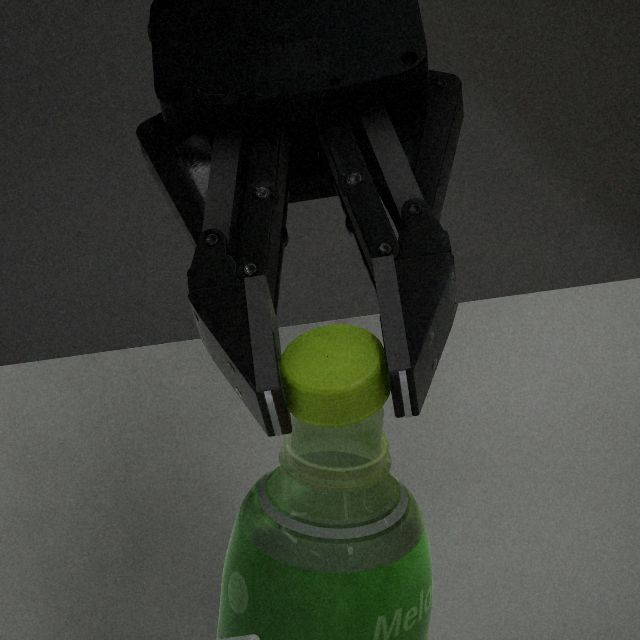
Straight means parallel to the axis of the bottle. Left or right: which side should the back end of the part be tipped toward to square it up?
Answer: Right
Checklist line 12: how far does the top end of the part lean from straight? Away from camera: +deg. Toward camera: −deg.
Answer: -12°
